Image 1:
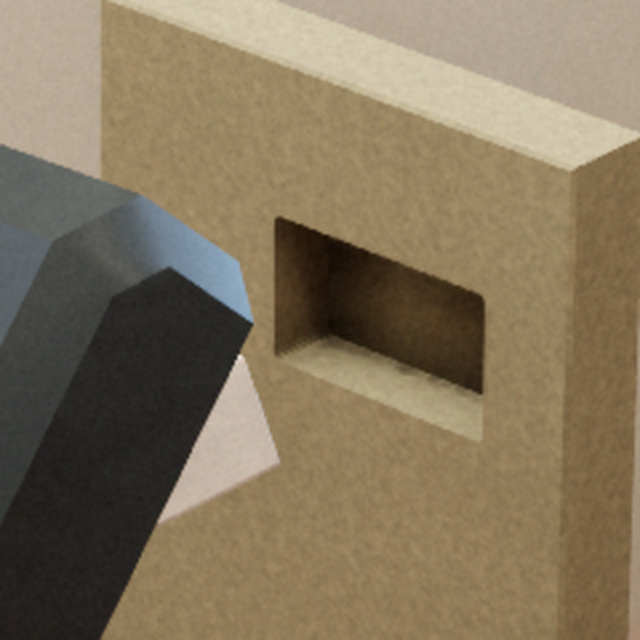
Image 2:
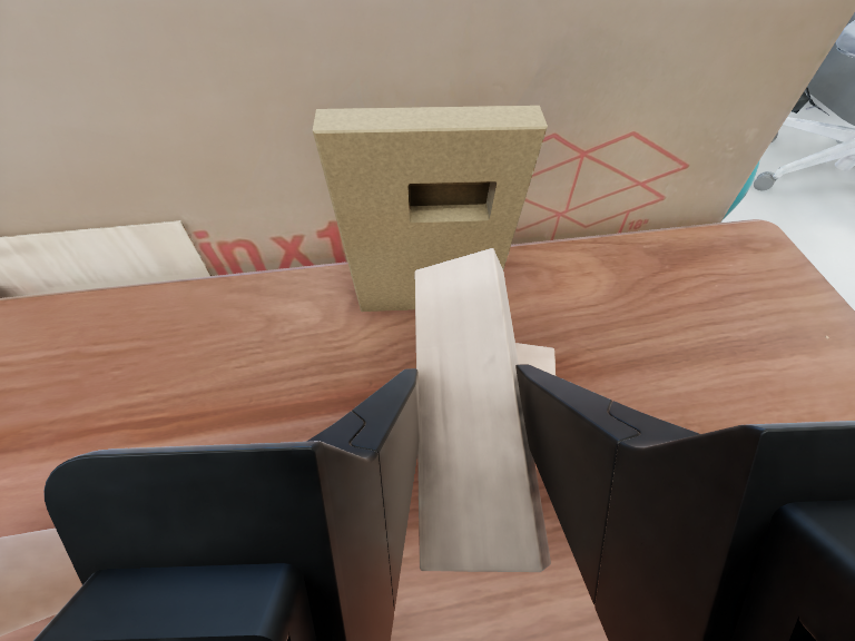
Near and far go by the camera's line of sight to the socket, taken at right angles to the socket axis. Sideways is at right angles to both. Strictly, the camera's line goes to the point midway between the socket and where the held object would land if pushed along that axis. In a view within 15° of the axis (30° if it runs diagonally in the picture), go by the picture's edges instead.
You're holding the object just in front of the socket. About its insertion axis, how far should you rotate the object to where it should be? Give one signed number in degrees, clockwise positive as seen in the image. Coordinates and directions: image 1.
+24.5°

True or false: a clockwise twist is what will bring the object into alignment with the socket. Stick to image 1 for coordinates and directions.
True

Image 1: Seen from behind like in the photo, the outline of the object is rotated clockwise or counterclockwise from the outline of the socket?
counterclockwise

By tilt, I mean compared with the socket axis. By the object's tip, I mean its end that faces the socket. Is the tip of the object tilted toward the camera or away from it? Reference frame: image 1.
toward

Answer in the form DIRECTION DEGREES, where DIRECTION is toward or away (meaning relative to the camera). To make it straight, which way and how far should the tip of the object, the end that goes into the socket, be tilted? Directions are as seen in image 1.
away 2.2

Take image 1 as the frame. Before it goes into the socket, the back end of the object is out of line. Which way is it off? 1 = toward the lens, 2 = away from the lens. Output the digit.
2
